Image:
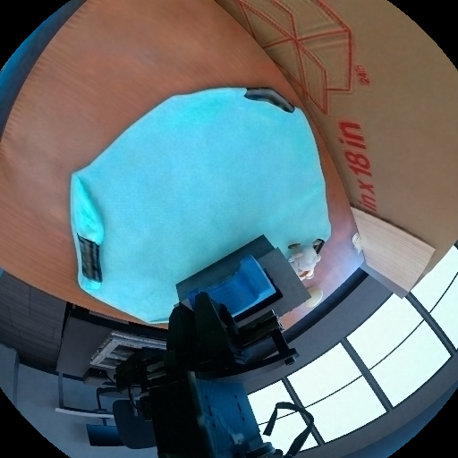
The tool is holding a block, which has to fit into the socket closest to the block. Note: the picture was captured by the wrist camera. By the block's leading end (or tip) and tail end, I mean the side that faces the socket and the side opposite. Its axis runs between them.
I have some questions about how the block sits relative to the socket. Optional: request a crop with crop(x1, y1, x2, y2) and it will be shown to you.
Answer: crop(150, 220, 300, 370)
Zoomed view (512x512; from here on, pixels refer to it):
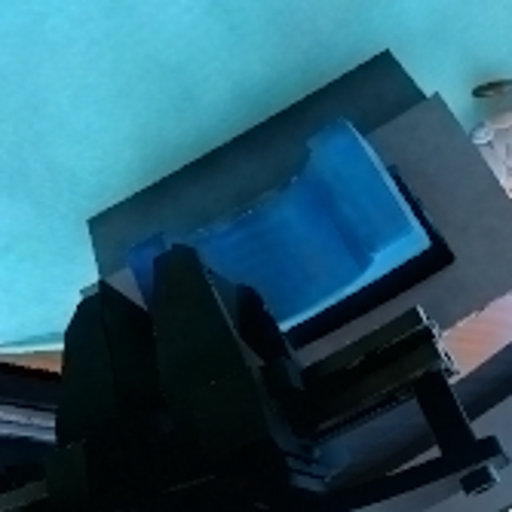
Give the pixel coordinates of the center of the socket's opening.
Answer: (322, 270)
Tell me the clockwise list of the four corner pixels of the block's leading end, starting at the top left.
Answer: (182, 264), (373, 149), (433, 245), (227, 361)
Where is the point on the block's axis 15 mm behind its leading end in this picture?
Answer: (280, 251)
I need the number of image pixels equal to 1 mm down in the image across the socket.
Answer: 3.8
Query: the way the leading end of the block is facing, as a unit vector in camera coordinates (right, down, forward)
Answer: [0.34, 0.42, 0.84]
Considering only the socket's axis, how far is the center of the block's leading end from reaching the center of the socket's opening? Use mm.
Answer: Unclear from nearly end-on: about 0 to 15 mm. A side view would help.
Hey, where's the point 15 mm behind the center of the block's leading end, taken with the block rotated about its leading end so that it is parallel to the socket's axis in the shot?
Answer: (287, 249)
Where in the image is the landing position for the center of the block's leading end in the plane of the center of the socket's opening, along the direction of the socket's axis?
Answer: (306, 262)
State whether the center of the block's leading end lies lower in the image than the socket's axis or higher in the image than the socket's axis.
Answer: higher
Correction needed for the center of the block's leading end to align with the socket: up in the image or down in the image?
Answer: down
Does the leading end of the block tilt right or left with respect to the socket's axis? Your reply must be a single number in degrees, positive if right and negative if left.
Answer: 6.1
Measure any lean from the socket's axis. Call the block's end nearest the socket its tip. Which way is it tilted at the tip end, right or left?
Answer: right
